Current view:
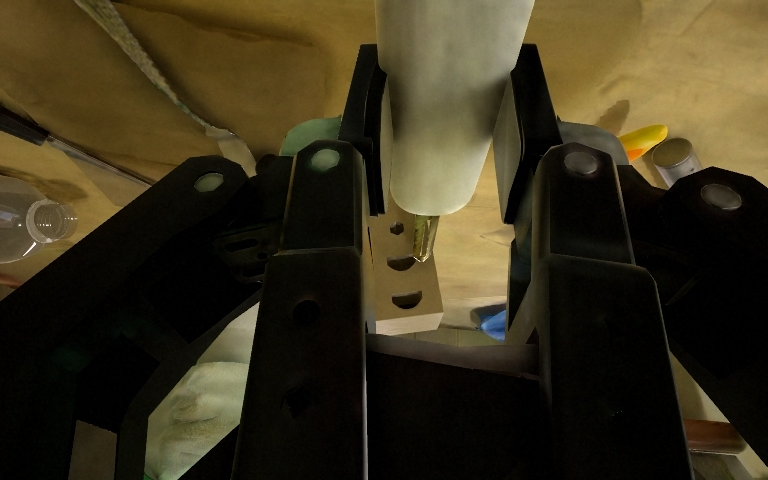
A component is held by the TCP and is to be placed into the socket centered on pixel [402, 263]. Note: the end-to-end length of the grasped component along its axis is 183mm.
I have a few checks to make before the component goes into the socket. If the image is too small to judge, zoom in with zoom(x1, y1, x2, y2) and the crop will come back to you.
zoom(380, 180, 510, 310)
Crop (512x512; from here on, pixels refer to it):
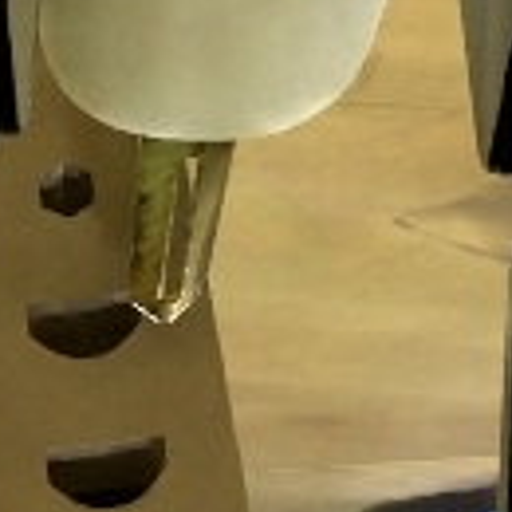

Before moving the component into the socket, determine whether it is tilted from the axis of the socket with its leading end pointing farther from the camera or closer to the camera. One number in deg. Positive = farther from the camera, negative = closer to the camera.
-0.1

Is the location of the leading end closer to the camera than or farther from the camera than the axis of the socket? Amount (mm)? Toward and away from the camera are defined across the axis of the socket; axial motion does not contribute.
1 mm farther

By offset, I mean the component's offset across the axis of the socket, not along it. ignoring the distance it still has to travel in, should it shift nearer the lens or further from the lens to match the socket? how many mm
nearer the lens, 1 mm

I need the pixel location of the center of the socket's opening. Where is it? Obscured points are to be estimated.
(87, 327)

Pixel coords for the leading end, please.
(166, 320)

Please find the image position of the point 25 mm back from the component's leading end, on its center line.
(175, 246)

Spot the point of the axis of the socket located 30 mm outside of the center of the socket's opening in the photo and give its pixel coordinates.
(87, 238)

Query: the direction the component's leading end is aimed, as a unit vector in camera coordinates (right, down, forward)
[0.04, 0.39, 0.92]

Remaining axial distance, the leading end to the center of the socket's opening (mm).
1 mm

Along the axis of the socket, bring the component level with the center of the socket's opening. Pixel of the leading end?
(165, 323)
